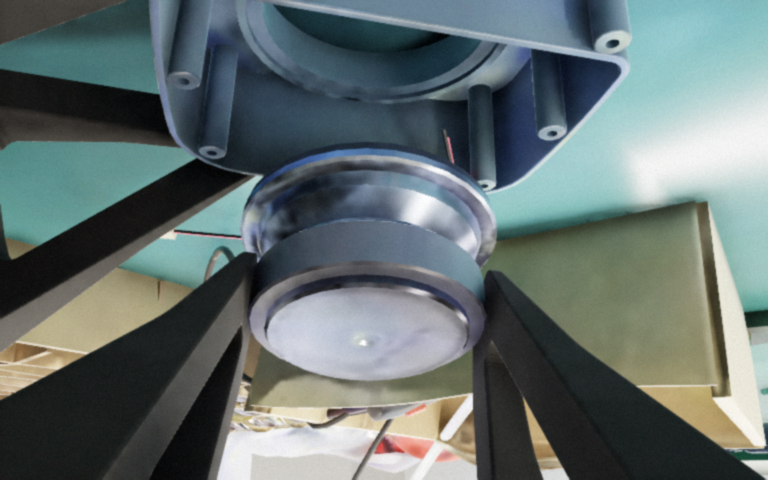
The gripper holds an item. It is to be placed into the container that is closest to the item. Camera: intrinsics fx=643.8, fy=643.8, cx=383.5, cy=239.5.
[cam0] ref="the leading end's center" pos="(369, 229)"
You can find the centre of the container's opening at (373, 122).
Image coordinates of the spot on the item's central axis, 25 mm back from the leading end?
(367, 334)

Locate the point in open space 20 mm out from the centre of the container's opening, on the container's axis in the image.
(370, 216)

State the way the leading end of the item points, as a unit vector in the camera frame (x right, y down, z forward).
[0.00, -0.81, 0.59]

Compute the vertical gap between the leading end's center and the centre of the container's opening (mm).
15 mm

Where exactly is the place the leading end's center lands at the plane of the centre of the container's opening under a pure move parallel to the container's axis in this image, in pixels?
(371, 166)

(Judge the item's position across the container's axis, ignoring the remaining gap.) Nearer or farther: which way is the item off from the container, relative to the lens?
Farther

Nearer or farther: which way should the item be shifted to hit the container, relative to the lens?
Nearer

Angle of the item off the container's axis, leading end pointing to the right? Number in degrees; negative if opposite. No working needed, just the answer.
0

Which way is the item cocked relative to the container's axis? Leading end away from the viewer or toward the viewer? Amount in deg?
Away, 14°

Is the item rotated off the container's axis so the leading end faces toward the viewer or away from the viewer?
Away

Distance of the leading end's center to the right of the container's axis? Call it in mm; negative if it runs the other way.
0

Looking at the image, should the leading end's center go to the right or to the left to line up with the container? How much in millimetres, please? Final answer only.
0 mm
